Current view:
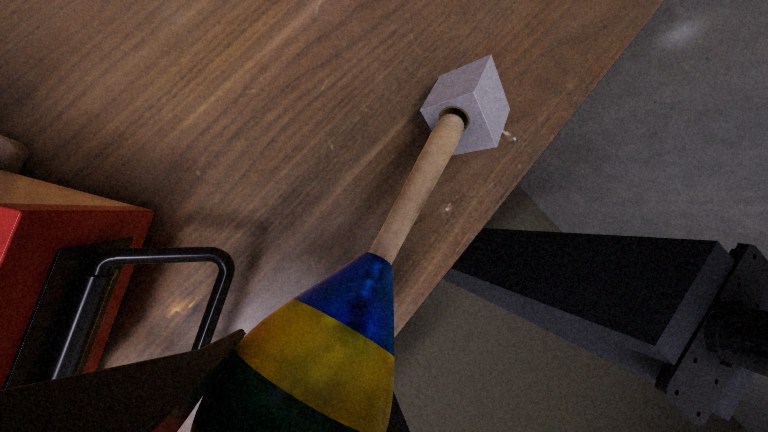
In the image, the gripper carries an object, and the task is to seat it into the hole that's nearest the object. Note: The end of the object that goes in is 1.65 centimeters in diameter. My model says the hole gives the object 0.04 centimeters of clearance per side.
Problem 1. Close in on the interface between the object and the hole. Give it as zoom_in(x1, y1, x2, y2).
zoom_in(400, 70, 540, 210)
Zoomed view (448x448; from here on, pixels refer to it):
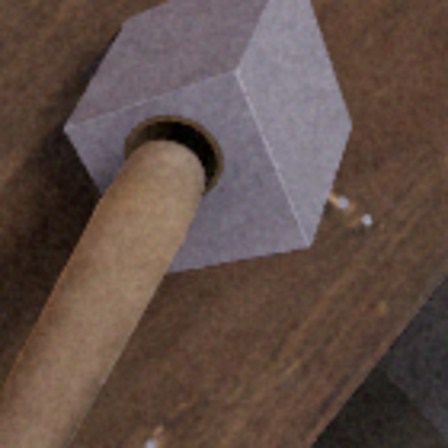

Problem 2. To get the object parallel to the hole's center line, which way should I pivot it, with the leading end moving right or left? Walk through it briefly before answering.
Leading end at [170, 167]
50 mm back along its center line: [68, 355]
If it were straight, that would be at [77, 361]
The difference has a component of 10.5 px left
At about 6.16 px/mm, that's 10.5 / 6.16 = 1.7 mm
Its tail end leans asin(1.7 / 50) = 2° that way, so its leading end points right
Final answer: Left

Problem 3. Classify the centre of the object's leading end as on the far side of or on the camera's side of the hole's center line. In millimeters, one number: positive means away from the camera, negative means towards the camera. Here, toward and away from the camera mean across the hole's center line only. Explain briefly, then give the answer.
Leading end at [170, 167], hole at [172, 159]
Gap along the axis ≈ 7.4 mm
Pushed straight in, it lands at [181, 143]
Its miss has a component of 19.2 px towards the camera
Scale that way ≈ 4.33 px/mm
Offset = 19.2 / 4.33 = 4.4 mm
Final answer: -4.4
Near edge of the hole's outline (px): [188, 125]
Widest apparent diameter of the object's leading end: 73 px
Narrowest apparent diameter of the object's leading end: 60 px
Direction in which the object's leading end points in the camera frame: [0.45, -0.77, 0.46]
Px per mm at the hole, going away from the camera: 4.2
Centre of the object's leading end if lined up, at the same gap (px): [160, 184]
